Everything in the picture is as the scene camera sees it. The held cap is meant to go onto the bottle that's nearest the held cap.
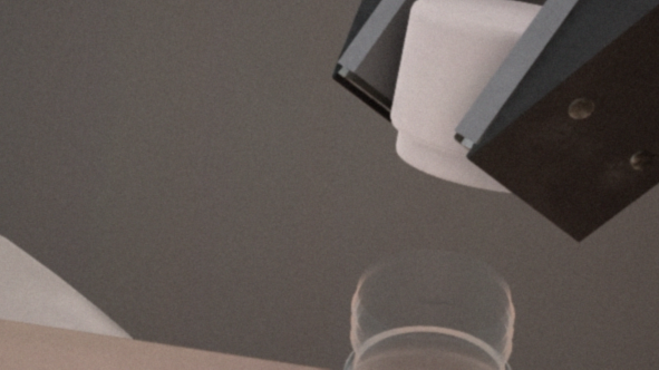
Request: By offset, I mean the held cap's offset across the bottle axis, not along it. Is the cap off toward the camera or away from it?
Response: away
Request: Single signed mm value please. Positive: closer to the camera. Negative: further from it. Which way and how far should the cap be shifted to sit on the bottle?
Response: 4
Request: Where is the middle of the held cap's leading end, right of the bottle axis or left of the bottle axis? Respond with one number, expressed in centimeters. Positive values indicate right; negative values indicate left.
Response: 0.7
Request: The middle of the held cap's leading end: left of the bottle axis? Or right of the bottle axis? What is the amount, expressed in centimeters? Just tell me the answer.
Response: 0.7 cm right
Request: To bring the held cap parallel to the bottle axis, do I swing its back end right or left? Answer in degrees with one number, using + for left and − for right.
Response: 6
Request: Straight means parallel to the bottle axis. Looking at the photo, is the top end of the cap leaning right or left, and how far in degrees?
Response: Right, 6°
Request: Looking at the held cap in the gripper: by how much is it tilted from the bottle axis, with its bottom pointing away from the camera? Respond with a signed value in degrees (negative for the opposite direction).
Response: -15
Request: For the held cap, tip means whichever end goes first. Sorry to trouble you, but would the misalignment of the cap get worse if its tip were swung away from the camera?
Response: No
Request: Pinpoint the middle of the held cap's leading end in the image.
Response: (485, 164)
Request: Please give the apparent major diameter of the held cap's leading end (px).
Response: 185
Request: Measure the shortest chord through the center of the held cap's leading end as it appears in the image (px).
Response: 47
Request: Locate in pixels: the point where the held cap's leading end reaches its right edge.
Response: (577, 180)
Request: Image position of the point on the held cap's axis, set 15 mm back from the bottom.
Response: (502, 73)
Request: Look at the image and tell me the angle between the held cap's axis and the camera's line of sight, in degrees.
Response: 75
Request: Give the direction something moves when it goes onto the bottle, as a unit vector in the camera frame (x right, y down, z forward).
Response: [-0.01, 0.87, 0.49]
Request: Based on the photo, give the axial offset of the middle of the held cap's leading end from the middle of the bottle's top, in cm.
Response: 2.5
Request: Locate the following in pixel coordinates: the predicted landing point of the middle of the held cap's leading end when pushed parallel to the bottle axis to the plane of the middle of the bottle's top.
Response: (475, 291)
